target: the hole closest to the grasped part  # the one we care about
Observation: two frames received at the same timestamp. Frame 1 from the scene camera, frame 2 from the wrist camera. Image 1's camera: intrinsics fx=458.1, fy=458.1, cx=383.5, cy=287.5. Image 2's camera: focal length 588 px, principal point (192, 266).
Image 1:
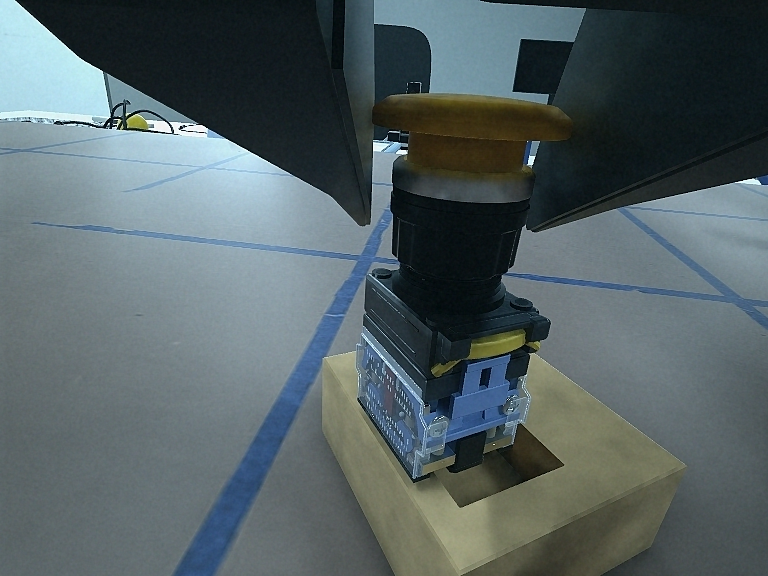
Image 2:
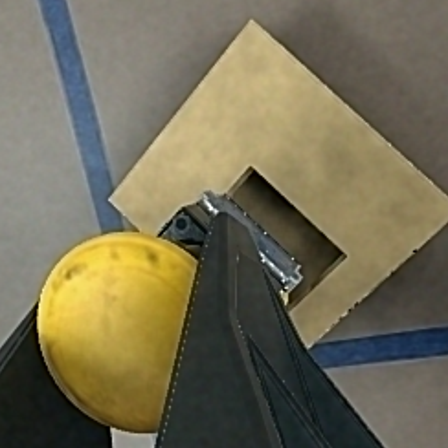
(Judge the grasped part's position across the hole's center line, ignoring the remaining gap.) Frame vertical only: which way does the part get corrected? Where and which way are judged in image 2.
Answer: Toward the top

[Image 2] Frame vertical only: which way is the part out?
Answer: Toward the bottom

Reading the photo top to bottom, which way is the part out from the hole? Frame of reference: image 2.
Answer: Toward the bottom

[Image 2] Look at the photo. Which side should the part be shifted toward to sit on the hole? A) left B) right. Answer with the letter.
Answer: B

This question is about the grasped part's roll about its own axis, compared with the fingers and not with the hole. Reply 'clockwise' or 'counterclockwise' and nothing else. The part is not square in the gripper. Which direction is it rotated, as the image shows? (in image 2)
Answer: counterclockwise
